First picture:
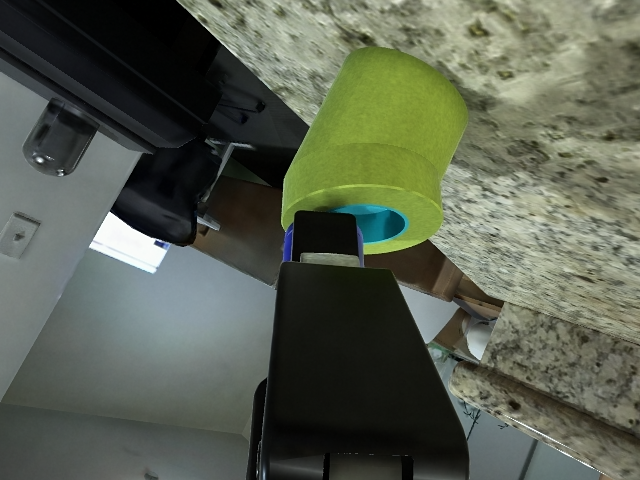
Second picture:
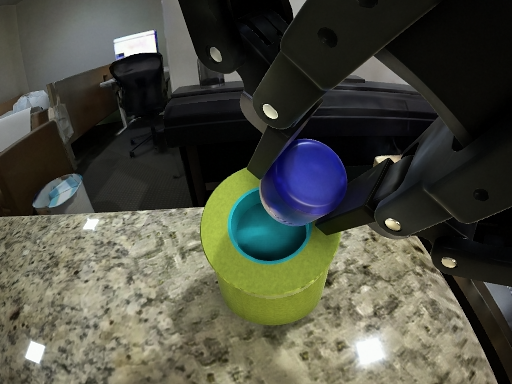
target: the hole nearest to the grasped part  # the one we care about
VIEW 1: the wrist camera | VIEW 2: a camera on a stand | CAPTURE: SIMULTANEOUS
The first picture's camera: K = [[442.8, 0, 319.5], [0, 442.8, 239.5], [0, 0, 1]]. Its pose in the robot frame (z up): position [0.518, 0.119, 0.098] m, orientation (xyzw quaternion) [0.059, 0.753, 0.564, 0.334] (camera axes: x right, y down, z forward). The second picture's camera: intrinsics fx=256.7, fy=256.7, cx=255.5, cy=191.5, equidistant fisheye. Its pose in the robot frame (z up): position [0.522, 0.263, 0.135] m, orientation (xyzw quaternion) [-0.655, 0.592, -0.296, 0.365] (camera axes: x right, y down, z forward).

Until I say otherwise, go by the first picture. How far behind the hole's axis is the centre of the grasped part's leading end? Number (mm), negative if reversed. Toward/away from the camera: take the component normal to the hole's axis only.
-4.1

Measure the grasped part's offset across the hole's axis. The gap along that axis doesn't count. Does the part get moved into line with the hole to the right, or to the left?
right

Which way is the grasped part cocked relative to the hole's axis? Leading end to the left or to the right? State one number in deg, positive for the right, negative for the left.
-1

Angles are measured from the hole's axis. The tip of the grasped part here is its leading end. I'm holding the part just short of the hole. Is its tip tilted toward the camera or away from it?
Away from the camera.

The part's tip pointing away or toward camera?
away
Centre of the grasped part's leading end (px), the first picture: (323, 240)
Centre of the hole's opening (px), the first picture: (361, 226)
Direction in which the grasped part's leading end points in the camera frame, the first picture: [0.02, -0.73, 0.68]
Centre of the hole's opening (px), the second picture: (269, 222)
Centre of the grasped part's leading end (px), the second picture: (293, 191)
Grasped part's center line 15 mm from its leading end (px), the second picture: (306, 180)
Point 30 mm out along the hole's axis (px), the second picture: (265, 190)
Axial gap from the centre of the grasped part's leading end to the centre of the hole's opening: 8.0 mm
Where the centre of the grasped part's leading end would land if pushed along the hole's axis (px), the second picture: (292, 199)
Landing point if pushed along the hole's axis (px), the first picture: (324, 221)
